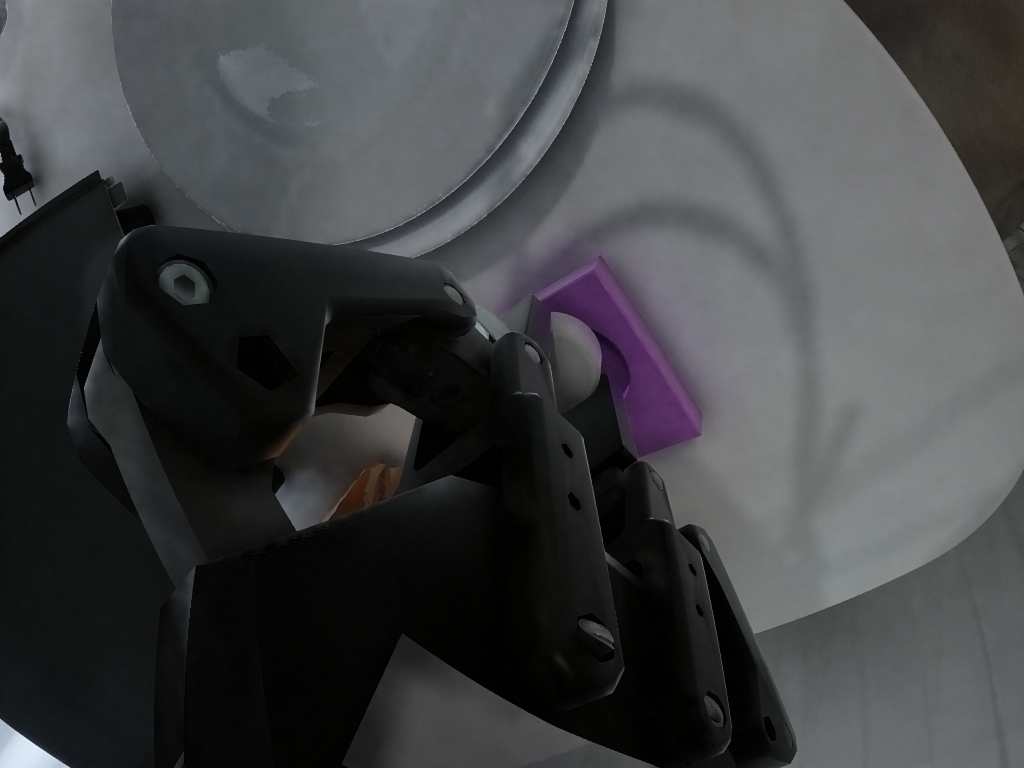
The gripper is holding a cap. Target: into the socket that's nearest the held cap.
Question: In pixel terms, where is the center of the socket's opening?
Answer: (573, 375)
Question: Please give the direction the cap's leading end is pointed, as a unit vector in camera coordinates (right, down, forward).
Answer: [0.11, -0.56, 0.82]
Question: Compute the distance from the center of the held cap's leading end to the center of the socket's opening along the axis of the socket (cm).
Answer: 0.48
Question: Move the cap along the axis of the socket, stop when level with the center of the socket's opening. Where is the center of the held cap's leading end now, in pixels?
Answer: (555, 348)
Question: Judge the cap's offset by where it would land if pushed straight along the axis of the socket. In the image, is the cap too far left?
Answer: Yes
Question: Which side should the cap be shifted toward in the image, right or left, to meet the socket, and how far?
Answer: Right, 8.2 mm
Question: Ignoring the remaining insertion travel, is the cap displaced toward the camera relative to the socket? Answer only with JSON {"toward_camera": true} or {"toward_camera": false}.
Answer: {"toward_camera": true}
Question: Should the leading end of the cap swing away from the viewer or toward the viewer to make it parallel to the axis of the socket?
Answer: Toward
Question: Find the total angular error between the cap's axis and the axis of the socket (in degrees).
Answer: 12
